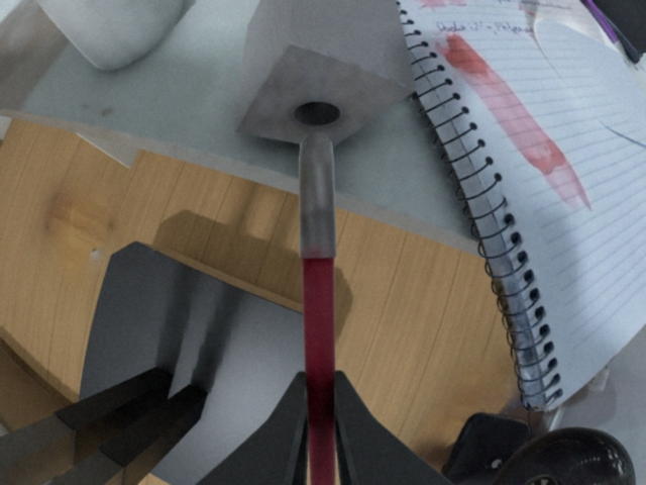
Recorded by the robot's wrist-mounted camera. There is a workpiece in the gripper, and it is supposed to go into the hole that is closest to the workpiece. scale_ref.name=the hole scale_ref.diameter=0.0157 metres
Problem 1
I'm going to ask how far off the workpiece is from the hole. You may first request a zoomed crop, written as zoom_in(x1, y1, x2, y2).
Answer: zoom_in(220, 40, 410, 230)
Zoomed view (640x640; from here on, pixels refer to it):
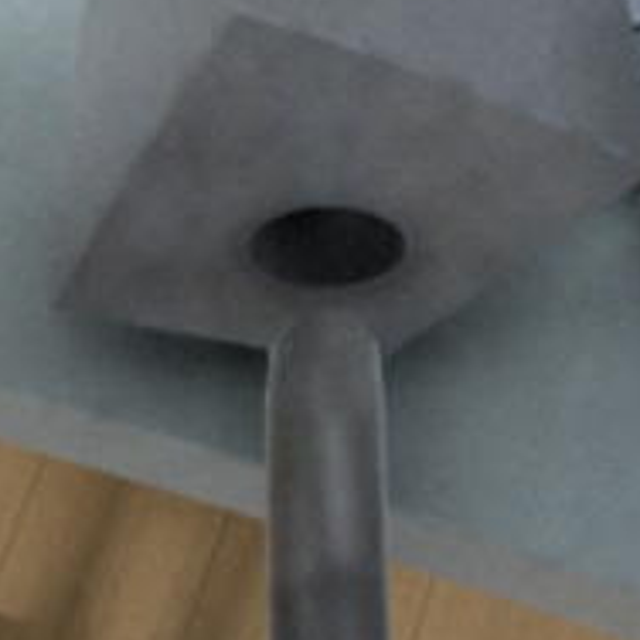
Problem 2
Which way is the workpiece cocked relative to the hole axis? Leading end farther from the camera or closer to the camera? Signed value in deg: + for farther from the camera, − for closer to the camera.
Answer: -8
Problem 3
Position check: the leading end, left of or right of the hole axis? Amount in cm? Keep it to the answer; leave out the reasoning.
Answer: 0.0 cm
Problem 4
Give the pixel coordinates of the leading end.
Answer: (323, 313)
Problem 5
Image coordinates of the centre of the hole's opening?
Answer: (326, 249)
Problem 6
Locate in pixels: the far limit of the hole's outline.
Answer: (327, 286)
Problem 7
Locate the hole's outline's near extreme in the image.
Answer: (326, 206)
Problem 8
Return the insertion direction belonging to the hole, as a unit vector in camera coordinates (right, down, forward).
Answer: [-0.02, -0.99, 0.13]
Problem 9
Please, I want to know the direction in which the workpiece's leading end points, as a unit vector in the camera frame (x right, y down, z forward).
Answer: [-0.02, -1.00, -0.01]
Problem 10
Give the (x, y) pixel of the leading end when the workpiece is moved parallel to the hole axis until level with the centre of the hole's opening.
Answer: (322, 251)
